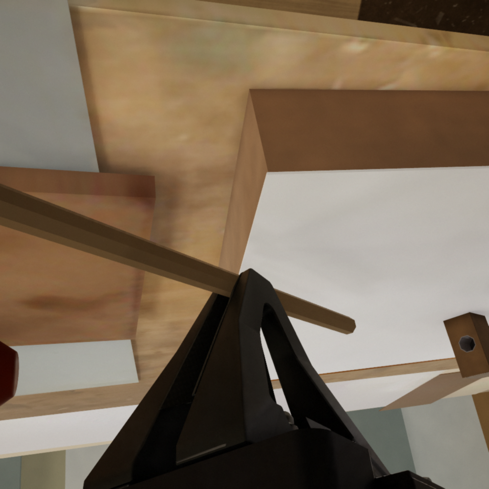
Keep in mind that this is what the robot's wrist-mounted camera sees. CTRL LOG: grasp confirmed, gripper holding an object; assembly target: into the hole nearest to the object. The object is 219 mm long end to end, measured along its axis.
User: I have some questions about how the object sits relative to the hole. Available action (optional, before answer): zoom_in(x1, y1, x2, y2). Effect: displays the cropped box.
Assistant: zoom_in(270, 240, 480, 450)
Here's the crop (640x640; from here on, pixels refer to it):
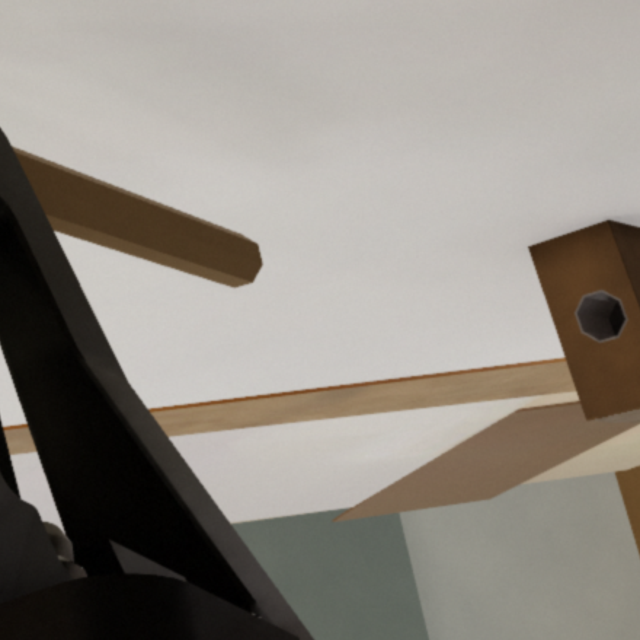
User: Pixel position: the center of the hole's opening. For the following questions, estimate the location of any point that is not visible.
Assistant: (600, 316)
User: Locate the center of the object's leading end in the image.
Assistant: (238, 261)
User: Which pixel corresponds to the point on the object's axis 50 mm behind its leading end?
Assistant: (78, 205)
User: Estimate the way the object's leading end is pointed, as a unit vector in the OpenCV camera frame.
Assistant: [0.63, 0.30, 0.72]
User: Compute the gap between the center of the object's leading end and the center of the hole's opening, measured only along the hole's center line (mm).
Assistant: 125.3 mm
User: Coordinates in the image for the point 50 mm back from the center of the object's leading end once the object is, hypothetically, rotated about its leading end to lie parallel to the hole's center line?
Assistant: (24, 228)
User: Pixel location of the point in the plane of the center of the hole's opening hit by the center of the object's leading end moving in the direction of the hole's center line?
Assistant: (586, 314)
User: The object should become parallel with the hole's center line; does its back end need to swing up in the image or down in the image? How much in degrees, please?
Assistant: down, 5.1 degrees
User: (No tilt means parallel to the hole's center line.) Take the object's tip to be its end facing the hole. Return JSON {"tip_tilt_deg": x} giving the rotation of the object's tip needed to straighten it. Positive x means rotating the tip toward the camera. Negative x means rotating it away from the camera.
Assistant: {"tip_tilt_deg": 10.8}
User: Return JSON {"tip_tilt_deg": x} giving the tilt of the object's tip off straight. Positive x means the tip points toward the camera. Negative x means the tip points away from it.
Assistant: {"tip_tilt_deg": -10.8}
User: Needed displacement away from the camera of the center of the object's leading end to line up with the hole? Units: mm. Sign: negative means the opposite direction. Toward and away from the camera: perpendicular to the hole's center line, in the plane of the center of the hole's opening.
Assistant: -3.2
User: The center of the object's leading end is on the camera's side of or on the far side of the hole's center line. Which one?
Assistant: far side
